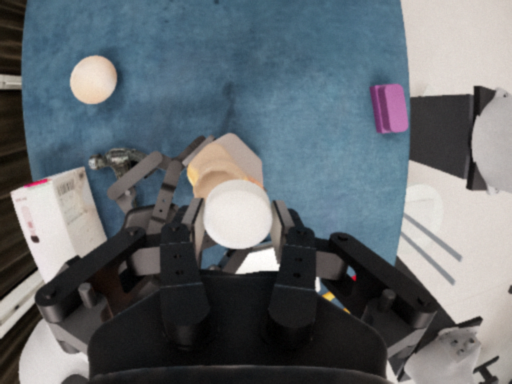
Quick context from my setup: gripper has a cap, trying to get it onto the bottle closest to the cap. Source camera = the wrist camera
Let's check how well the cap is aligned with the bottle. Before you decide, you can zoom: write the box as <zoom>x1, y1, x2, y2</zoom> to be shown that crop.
<zoom>140, 100, 310, 270</zoom>
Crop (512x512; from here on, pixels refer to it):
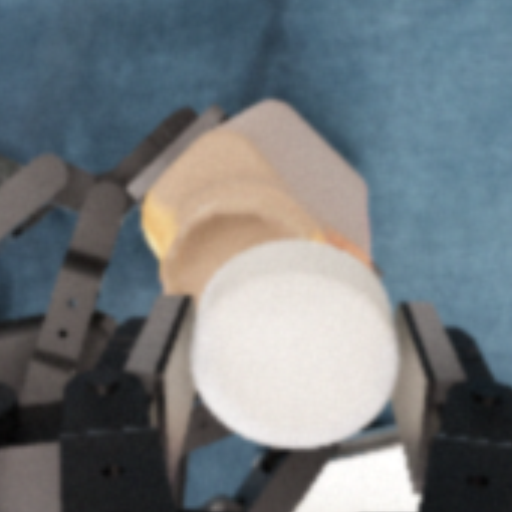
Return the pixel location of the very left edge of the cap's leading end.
(199, 301)
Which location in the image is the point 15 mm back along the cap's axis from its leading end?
(294, 369)
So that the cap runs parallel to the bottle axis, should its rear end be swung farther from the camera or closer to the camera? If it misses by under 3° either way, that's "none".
Closer
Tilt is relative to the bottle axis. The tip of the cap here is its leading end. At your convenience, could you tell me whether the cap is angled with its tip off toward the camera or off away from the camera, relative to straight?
Toward
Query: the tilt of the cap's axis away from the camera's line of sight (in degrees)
32°
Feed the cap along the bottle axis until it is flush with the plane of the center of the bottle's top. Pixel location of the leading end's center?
(300, 304)
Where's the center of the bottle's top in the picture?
(237, 282)
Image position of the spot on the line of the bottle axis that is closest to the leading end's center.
(227, 304)
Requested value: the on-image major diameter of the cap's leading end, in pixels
196 px
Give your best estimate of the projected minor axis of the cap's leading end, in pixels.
167 px
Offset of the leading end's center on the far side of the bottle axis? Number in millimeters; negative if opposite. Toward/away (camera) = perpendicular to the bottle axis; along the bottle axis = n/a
0
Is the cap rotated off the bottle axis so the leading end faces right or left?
Left
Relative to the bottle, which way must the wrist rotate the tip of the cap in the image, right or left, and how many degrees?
Right, 7 degrees
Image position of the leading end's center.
(295, 327)
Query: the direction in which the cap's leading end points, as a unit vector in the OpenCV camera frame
[-0.04, -0.48, 0.88]
